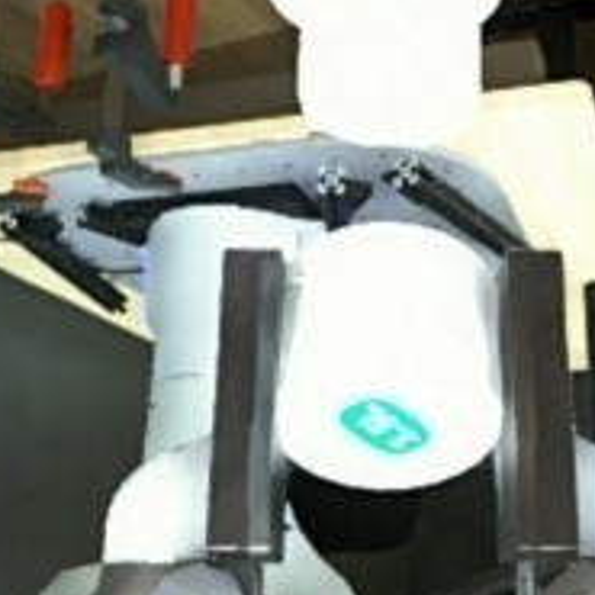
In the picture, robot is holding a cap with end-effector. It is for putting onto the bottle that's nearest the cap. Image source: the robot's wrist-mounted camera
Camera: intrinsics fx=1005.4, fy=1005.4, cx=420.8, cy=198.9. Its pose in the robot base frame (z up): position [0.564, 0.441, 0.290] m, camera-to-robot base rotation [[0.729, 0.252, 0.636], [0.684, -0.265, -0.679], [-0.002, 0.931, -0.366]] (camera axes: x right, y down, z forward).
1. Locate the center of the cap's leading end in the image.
(387, 301)

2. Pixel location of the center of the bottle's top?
(391, 107)

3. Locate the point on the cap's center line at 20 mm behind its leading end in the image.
(386, 417)

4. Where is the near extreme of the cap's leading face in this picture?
(388, 219)

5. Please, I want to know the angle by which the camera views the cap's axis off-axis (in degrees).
47 degrees

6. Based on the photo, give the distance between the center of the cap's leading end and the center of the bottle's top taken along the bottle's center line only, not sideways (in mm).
23.0 mm

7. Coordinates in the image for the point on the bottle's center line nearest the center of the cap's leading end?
(388, 269)

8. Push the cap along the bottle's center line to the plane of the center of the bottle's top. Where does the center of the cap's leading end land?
(389, 152)

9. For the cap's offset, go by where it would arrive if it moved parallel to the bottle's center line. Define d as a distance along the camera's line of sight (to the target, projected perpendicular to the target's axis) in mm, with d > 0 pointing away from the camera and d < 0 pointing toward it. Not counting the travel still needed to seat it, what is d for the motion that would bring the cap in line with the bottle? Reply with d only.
-15.1

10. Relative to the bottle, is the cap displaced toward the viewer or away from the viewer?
Away from the viewer

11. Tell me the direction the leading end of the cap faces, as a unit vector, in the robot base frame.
[0.30, -0.34, -0.89]

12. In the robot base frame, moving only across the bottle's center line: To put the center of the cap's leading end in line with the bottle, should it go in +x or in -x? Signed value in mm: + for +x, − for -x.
-9.9

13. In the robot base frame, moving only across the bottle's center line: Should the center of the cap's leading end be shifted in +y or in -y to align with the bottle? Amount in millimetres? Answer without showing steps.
+y, 11.4 mm

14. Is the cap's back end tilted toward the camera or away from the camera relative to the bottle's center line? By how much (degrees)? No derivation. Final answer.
Toward, 27 degrees

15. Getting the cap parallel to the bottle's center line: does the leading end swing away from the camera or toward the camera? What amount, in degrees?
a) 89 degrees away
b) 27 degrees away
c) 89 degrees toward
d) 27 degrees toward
d

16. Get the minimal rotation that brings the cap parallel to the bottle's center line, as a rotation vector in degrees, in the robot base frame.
[20, 18, 0]
